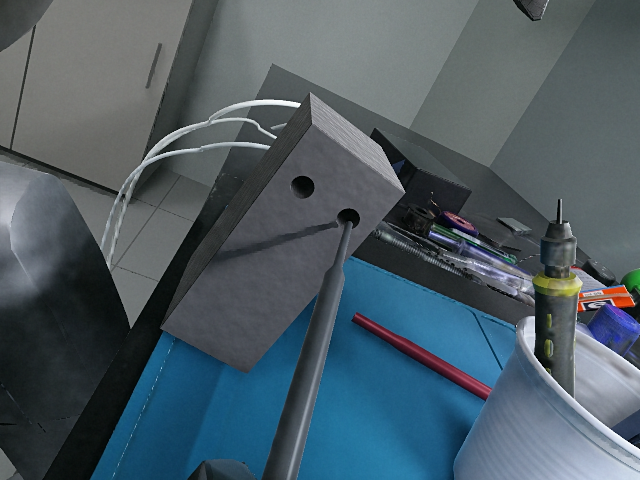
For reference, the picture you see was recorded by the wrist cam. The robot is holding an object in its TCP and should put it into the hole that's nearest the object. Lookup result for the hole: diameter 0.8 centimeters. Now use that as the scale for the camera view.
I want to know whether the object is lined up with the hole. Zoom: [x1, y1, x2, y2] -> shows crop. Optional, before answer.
[290, 190, 390, 290]
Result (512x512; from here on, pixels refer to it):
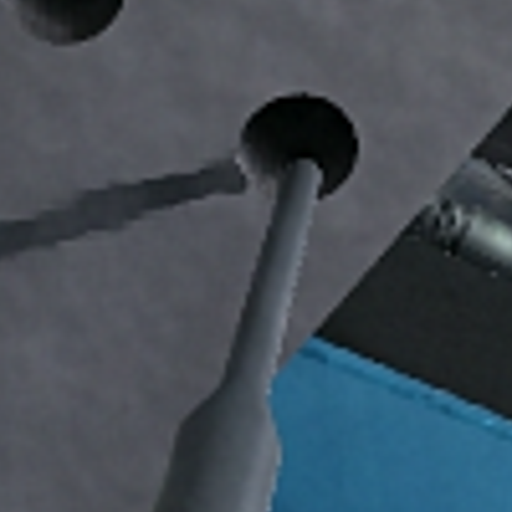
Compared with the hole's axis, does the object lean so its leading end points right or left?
right
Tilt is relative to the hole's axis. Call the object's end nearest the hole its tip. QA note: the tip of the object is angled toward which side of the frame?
Right
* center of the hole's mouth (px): (298, 149)
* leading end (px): (302, 175)
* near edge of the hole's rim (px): (286, 95)
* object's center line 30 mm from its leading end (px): (235, 419)
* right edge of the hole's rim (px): (357, 137)
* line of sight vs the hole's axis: 24 deg
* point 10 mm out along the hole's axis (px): (311, 213)
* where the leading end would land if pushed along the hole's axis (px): (297, 150)
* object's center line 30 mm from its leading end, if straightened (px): (350, 403)
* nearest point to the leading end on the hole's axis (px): (303, 174)
